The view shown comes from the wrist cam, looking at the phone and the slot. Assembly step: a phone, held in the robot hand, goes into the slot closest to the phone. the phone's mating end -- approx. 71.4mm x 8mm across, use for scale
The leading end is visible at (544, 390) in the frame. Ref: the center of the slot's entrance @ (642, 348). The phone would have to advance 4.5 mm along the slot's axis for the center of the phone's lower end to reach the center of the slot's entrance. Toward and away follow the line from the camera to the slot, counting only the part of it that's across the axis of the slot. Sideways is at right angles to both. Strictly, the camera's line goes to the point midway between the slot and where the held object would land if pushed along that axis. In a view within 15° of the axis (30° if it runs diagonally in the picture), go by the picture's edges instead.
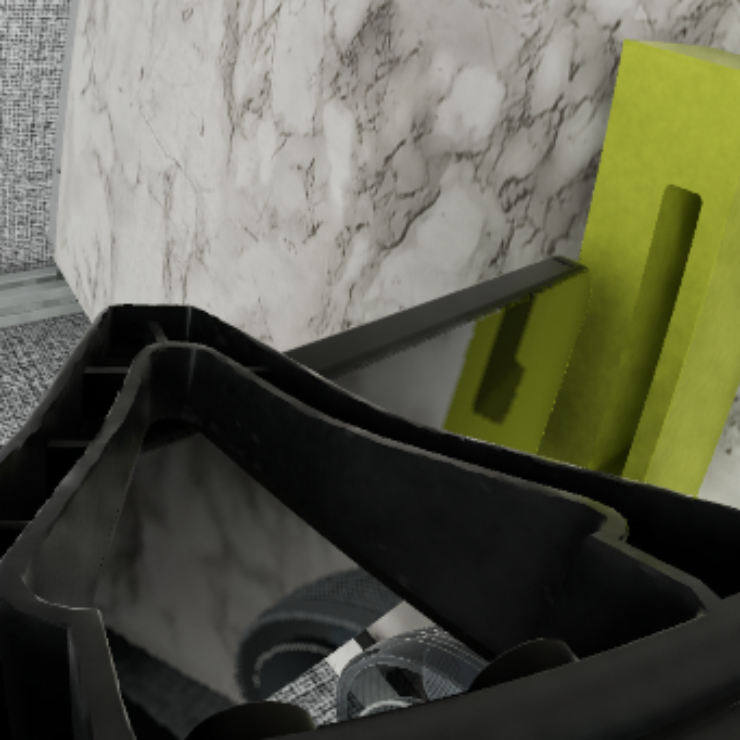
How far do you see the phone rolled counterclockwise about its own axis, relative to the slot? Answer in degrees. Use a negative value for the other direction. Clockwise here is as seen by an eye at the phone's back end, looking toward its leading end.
-2.7
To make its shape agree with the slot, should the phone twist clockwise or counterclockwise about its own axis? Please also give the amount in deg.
counterclockwise, 2.7°
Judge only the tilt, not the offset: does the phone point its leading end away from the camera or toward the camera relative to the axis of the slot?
away
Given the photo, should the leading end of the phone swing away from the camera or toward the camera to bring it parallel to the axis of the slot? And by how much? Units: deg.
toward, 9.6°
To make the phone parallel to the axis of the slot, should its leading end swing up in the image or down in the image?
down
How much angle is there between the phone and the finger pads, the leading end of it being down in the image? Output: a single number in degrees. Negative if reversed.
-0.4
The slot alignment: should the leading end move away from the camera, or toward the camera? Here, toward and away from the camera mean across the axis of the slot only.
toward
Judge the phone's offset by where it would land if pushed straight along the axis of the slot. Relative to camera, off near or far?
Far
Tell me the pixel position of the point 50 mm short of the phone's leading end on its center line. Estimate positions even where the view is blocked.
(419, 469)
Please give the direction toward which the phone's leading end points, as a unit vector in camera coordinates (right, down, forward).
[0.61, -0.14, 0.78]
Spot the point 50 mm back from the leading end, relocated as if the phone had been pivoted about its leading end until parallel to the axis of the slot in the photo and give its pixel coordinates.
(382, 460)
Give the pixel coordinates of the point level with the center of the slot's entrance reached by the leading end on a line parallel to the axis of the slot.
(555, 385)
